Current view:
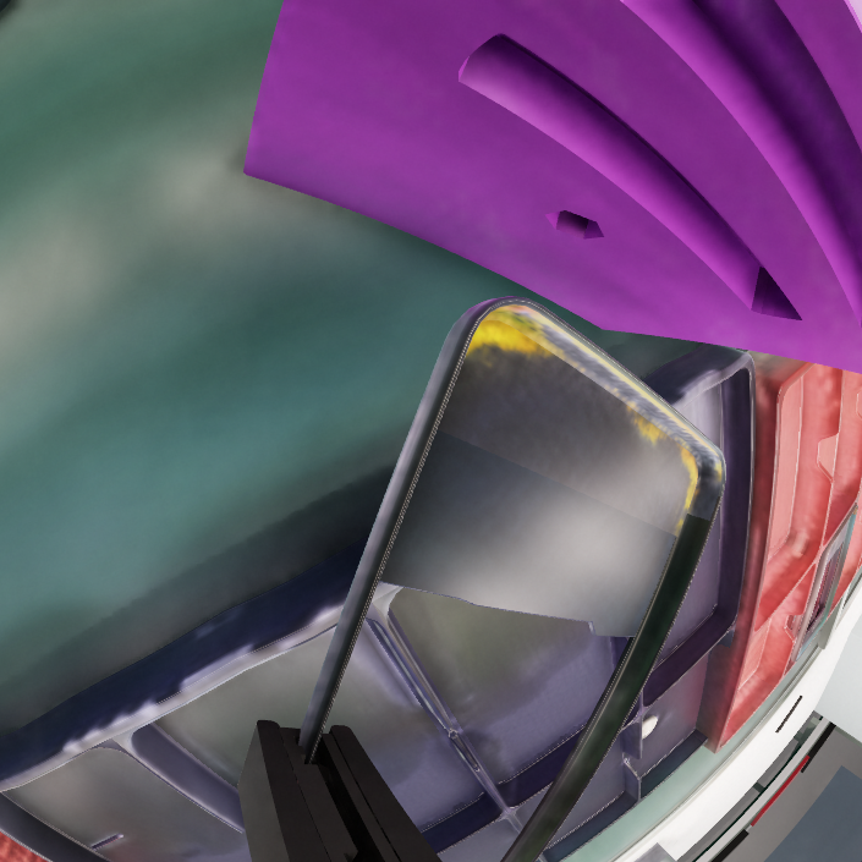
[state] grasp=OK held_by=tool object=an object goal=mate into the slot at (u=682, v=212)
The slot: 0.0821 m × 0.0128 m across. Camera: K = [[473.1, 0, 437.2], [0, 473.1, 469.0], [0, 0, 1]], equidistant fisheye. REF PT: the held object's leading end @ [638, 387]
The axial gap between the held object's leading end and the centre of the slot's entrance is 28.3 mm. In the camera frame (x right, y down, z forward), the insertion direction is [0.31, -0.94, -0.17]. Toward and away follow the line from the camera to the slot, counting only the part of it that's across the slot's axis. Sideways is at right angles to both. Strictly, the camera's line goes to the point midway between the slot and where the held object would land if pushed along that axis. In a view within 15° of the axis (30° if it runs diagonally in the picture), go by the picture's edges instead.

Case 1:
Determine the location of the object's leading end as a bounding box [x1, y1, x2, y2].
[499, 287, 724, 449]
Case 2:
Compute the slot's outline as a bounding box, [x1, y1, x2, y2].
[468, 35, 798, 318]
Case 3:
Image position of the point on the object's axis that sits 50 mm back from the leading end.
[540, 646]
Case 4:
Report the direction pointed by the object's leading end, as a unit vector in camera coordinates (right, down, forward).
[0.36, -0.93, -0.01]
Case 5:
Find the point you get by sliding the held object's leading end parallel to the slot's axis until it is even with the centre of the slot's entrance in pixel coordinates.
[676, 250]
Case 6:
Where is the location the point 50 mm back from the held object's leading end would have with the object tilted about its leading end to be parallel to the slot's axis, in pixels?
[544, 631]
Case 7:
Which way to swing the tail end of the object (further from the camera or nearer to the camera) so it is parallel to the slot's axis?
Further
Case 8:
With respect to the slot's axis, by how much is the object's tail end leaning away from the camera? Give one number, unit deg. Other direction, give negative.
-10
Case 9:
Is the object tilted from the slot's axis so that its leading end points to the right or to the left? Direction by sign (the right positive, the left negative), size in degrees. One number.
-1
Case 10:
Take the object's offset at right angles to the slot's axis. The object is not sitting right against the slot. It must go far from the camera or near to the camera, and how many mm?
Near to the camera, by 16 mm.
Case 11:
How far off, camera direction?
16 mm too far from the camera.
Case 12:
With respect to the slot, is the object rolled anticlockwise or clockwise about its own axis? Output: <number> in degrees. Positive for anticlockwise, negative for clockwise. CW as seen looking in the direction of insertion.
0
